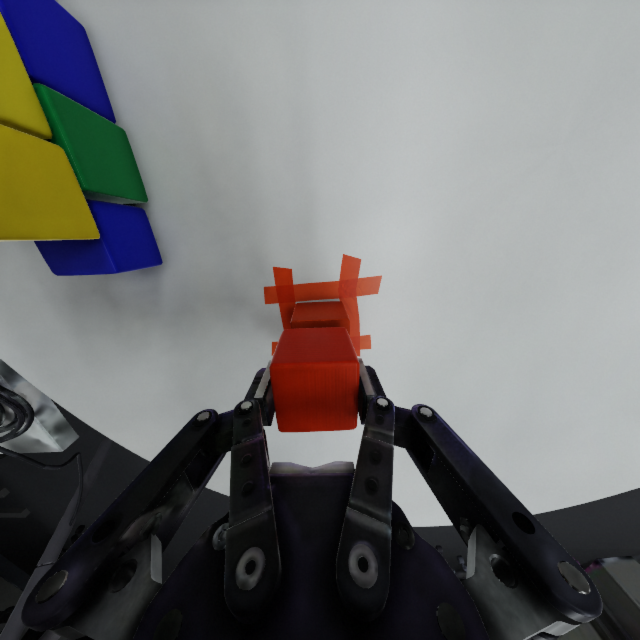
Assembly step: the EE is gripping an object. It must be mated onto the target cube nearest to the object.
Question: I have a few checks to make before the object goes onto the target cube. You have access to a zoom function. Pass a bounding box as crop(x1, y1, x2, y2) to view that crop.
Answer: crop(240, 300, 410, 470)
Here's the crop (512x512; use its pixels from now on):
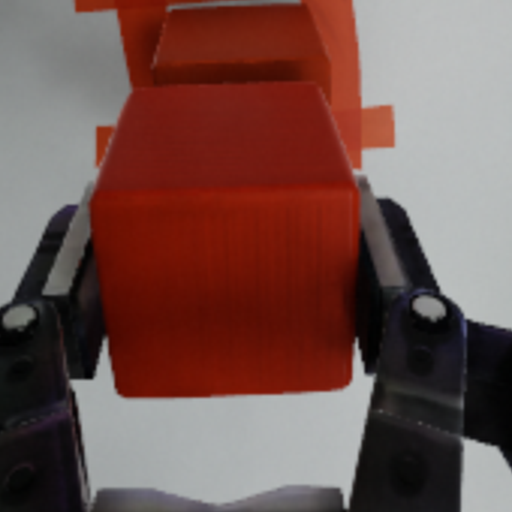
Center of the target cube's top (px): (244, 140)
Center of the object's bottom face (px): (228, 167)
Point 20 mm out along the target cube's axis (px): (245, 182)
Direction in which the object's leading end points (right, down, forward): [-0.01, -0.35, 0.94]
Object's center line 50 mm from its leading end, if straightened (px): (225, 313)
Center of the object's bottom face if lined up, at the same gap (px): (245, 160)
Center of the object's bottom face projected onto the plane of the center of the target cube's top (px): (229, 148)
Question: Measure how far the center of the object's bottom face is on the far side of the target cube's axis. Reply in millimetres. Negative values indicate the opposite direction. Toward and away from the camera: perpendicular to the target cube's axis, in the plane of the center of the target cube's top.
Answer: +2.4
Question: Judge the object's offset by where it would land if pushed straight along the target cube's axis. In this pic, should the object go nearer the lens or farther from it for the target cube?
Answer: Nearer
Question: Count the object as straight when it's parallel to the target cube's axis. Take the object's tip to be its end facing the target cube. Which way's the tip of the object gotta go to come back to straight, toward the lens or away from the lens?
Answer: Toward
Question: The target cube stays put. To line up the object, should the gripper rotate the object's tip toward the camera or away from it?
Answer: Rotate the tip 3° toward the camera.
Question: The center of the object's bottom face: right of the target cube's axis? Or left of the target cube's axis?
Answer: Left
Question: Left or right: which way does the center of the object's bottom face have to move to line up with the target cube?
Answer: Right
